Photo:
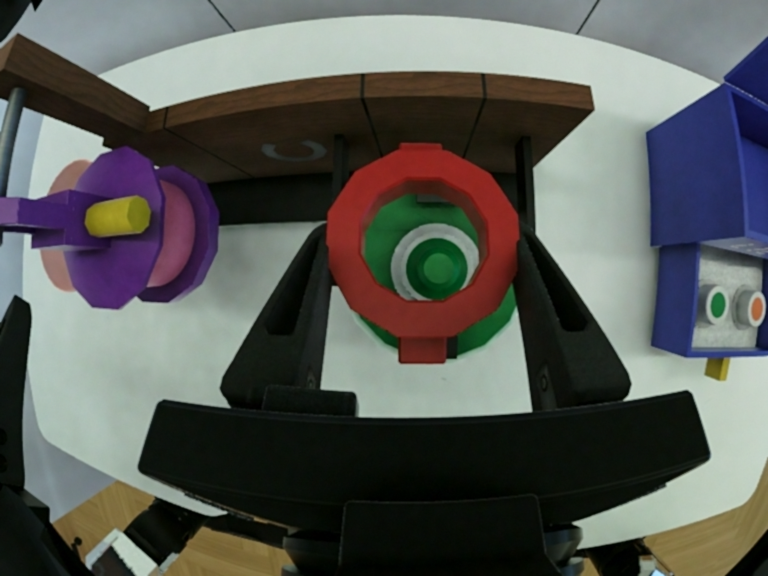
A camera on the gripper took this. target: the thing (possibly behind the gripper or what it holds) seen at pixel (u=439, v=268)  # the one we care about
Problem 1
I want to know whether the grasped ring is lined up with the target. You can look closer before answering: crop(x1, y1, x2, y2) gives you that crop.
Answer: crop(210, 10, 600, 400)
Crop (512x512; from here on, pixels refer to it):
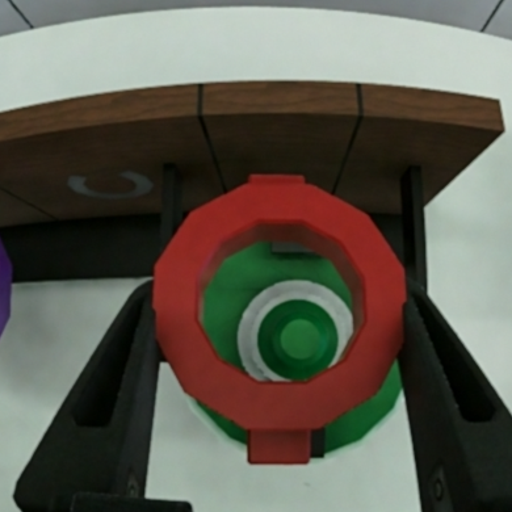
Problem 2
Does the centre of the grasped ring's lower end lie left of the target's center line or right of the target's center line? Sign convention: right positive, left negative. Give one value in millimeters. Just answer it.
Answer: -8
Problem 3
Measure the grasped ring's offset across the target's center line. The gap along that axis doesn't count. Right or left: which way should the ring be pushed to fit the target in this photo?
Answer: It should be pushed to the right.
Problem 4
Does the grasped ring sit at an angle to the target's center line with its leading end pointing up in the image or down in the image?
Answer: Down
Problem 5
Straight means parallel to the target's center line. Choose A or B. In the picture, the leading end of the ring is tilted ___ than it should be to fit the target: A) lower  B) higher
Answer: A
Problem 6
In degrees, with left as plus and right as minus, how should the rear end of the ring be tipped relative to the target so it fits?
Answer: +3°
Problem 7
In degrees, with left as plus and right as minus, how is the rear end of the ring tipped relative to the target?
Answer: -3°
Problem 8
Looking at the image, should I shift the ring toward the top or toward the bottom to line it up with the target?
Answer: Shift it toward the bottom of the image.
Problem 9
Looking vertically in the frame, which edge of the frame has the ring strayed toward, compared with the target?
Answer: The top edge
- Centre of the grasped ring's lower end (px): (278, 311)
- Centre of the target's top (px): (300, 339)
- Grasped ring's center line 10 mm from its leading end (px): (280, 302)
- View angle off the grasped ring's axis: 15 deg
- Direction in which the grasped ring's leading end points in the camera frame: [0.04, 0.13, 0.99]
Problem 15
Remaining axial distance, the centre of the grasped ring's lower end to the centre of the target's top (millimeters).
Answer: Hard to tell from nearly end-on: about 39 to 57 mm. A side view would settle it.
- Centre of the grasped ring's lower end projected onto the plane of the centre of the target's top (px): (277, 320)
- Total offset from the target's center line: 11 mm
